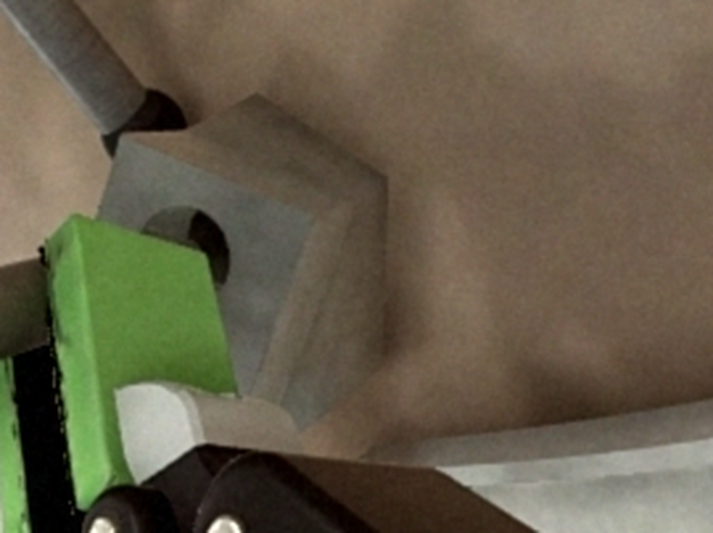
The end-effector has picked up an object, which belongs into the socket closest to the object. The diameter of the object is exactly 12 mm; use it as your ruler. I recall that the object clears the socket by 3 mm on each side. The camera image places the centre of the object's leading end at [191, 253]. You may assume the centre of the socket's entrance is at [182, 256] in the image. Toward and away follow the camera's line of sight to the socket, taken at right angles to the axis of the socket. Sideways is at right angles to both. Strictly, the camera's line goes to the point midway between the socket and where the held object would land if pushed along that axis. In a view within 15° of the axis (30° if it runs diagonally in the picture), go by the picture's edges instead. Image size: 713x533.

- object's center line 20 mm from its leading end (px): [117, 277]
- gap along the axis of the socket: 1.8 mm
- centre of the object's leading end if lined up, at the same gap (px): [177, 258]
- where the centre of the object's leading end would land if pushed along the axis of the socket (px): [196, 251]
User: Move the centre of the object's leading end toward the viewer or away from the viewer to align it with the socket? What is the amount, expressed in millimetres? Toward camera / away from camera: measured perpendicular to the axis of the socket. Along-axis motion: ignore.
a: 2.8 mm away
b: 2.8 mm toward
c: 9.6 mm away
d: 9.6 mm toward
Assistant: a
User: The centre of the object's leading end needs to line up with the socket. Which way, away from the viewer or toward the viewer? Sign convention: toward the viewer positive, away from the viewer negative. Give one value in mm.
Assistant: -2.8
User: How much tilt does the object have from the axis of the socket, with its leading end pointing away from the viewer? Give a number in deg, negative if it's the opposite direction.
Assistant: -9
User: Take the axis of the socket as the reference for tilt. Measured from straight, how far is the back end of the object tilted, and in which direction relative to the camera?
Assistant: 9°, away from the camera
